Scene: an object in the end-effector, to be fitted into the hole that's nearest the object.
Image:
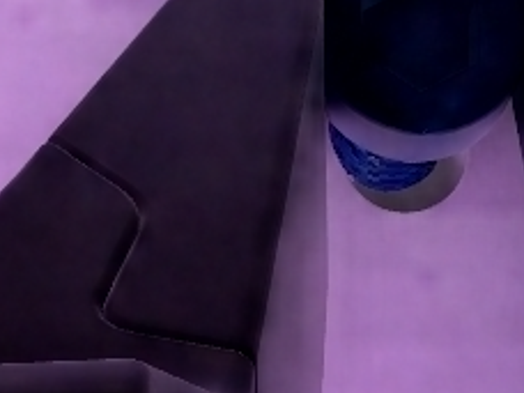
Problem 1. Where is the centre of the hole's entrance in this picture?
(405, 150)
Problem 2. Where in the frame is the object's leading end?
(386, 133)
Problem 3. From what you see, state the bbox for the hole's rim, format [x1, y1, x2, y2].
[344, 89, 466, 211]
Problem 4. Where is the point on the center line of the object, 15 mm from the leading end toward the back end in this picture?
(400, 80)
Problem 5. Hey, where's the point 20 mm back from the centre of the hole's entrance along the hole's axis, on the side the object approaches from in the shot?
(433, 208)
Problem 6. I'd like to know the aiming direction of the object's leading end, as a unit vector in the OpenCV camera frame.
[0.04, 0.39, 0.92]
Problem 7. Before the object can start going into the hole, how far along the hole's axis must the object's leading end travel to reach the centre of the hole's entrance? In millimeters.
Unclear when looking along the axis: roughly 0 to 11 mm. A look from the side would help.
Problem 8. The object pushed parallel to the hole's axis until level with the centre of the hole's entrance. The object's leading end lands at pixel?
(382, 126)
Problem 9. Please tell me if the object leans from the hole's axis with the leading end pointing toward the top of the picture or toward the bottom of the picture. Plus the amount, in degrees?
23° down
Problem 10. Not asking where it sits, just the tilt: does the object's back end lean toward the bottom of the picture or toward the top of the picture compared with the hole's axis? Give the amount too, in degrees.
23° up
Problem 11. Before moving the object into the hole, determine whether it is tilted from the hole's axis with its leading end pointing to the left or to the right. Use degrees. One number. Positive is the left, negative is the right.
0
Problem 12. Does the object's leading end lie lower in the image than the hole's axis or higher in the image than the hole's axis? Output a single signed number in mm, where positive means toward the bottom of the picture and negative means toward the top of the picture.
-1.8
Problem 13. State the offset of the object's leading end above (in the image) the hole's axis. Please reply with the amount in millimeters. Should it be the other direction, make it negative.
1.8
